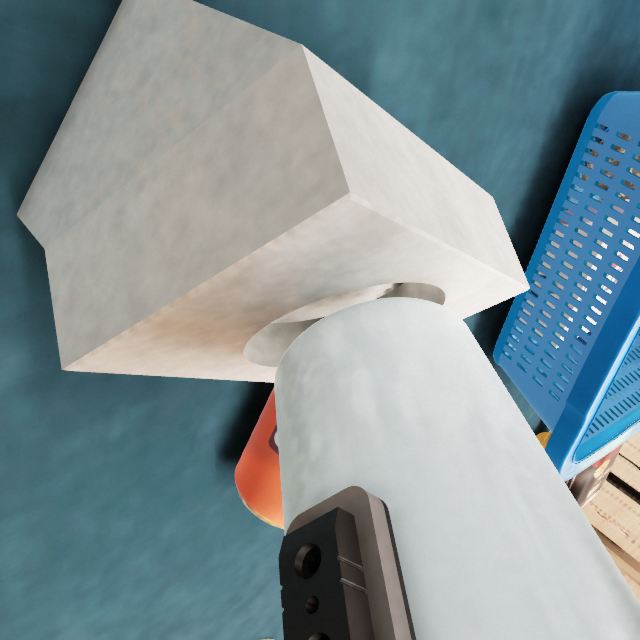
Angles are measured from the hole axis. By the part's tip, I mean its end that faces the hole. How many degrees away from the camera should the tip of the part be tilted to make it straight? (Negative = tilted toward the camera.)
-24°
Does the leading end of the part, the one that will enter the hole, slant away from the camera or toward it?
away
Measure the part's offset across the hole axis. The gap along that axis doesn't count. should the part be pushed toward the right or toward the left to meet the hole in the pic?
toward the left
